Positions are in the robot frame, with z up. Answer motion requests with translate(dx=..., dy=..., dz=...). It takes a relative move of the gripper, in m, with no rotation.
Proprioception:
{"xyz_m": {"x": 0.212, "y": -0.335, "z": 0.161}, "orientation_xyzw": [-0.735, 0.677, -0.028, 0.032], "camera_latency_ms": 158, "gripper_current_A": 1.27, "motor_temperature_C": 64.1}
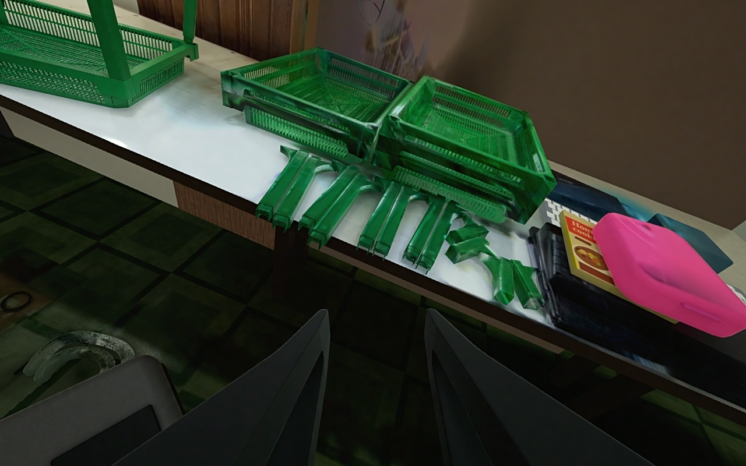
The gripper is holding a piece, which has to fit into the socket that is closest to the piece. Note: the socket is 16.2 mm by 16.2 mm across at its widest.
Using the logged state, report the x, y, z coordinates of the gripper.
{"x": 0.212, "y": -0.335, "z": 0.161}
